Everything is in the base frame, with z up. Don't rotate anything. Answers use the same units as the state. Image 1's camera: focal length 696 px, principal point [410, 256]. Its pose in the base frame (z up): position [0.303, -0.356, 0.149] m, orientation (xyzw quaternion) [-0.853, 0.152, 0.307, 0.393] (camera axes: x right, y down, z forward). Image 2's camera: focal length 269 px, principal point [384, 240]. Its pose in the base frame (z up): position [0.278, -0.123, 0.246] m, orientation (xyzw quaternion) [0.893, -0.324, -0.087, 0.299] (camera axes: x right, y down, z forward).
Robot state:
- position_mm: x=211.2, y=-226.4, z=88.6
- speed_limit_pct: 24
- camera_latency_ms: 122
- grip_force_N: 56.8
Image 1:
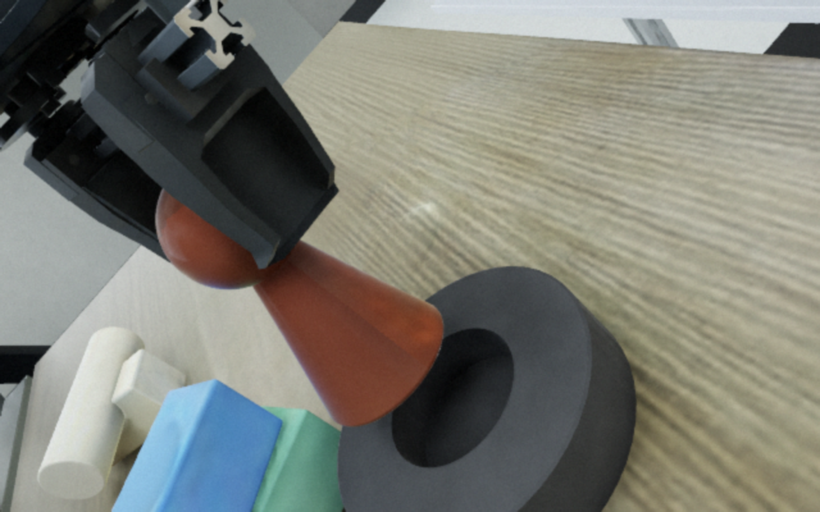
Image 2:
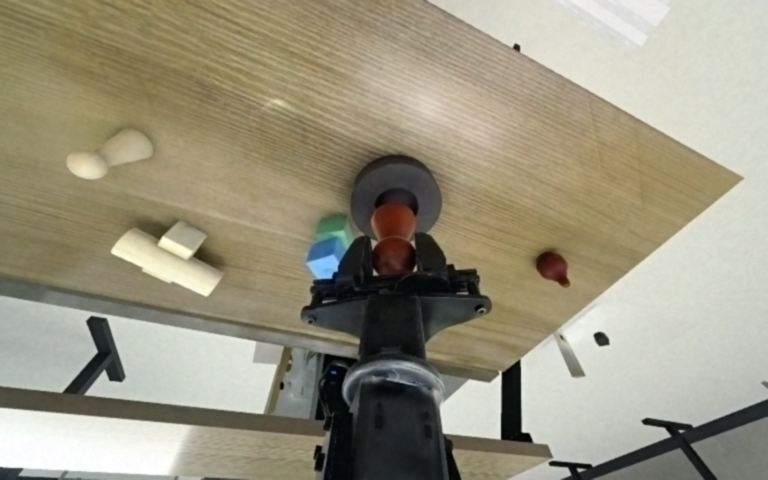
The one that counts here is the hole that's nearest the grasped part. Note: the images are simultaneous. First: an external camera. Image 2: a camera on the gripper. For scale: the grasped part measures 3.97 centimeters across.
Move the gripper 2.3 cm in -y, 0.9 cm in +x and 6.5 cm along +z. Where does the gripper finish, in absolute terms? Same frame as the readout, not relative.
x=220.2, y=-249.4, z=153.6
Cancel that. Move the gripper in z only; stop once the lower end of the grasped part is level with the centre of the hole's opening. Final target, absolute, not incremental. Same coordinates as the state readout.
x=211.2, y=-226.4, z=68.1
